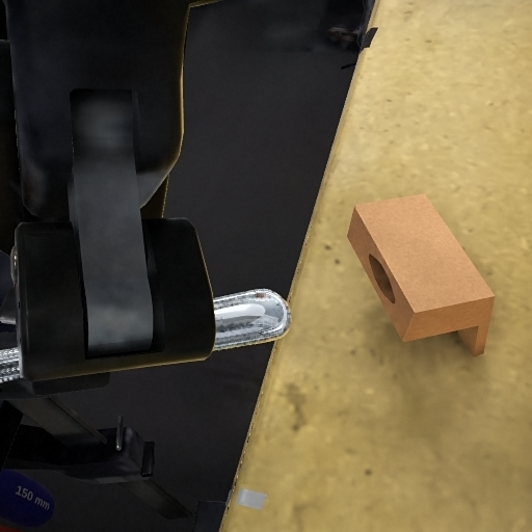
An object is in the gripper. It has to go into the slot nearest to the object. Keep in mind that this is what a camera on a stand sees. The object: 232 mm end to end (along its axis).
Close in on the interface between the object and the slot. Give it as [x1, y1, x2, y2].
[200, 170, 460, 430]
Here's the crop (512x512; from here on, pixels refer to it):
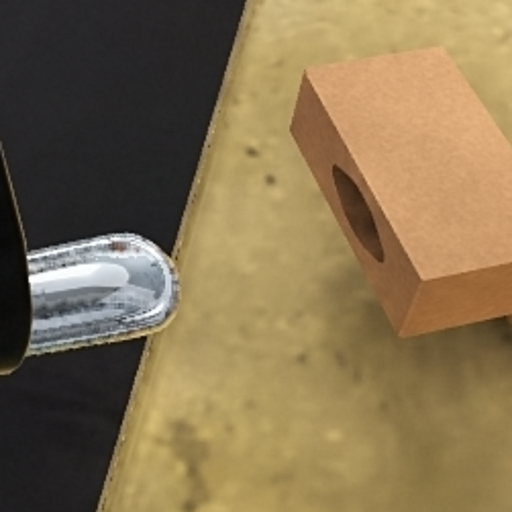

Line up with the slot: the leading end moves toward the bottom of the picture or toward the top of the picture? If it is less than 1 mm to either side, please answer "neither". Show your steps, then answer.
Leading end at [178, 273], slot at [357, 212]
Gap along the axis ≈ 31.8 mm
Pushed straight in, it lands at [349, 239]
Its miss has a component of 25.2 px toward the bottom of the picture
Scale that way ≈ 5.81 px/mm
Offset = 25.2 / 5.81 = 4.3 mm
So: up

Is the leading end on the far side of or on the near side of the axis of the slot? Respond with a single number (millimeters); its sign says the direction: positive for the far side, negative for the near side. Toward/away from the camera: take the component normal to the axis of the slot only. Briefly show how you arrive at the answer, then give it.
Leading end at [178, 273], slot at [357, 212]
Gap along the axis ≈ 31.8 mm
Pushed straight in, it lands at [349, 239]
Its miss has a component of 12.9 px to the far side
Scale that way ≈ 2.39 px/mm
Offset = 12.9 / 2.39 = 5.4 mm
So: +5.4
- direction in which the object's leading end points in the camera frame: [0.95, -0.17, 0.25]
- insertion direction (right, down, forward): [0.95, -0.17, 0.24]
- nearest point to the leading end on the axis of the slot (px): [181, 246]
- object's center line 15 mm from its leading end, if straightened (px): [92, 290]
